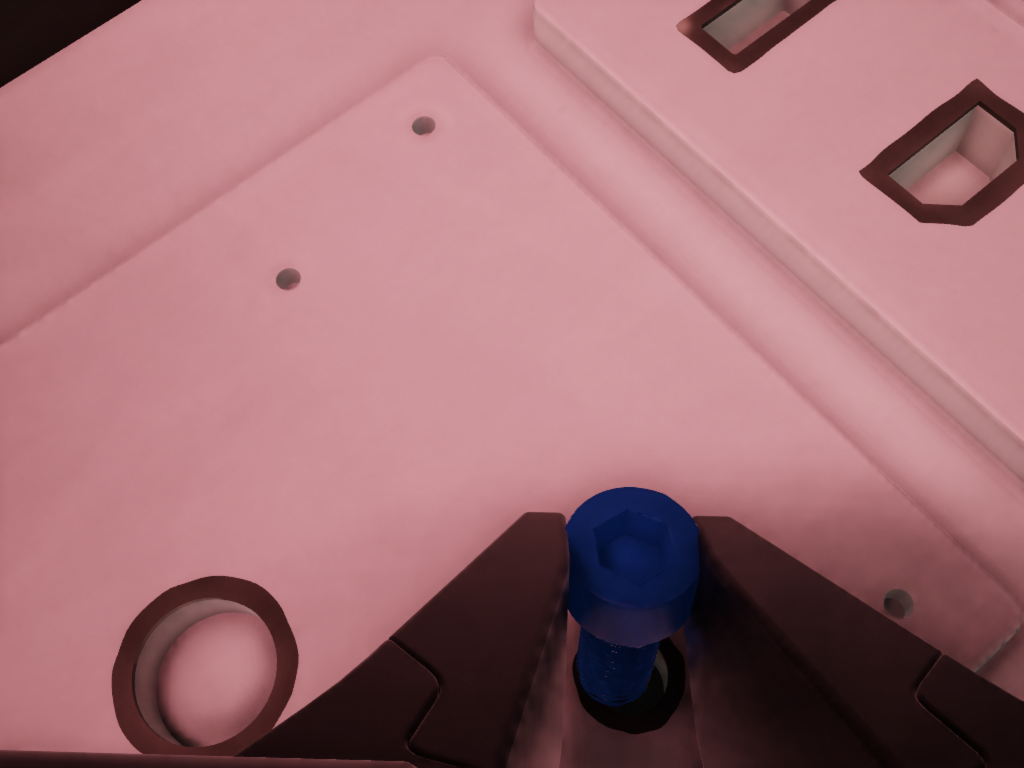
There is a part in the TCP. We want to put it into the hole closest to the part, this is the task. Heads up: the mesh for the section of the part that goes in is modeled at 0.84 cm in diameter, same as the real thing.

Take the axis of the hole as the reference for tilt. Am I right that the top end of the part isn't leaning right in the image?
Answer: No

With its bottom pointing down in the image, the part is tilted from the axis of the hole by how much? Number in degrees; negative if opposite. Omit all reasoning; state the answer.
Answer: 13

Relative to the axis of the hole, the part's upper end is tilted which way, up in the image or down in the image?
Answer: up

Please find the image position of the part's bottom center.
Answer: [612, 670]

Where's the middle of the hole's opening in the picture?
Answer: [628, 674]

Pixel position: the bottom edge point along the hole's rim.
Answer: [630, 714]

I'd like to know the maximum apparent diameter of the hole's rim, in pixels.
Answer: 80 px

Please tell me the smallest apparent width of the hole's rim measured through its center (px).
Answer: 77 px

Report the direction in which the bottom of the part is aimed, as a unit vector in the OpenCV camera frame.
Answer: [0.00, 0.61, 0.79]

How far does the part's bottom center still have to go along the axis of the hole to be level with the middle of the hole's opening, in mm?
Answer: Can't tell exactly when looking along the axis: probably 0 to 10 mm. A side view would help.

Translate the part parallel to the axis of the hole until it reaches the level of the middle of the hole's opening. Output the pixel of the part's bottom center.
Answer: [612, 674]

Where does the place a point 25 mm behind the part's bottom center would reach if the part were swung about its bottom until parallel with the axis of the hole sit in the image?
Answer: [616, 621]
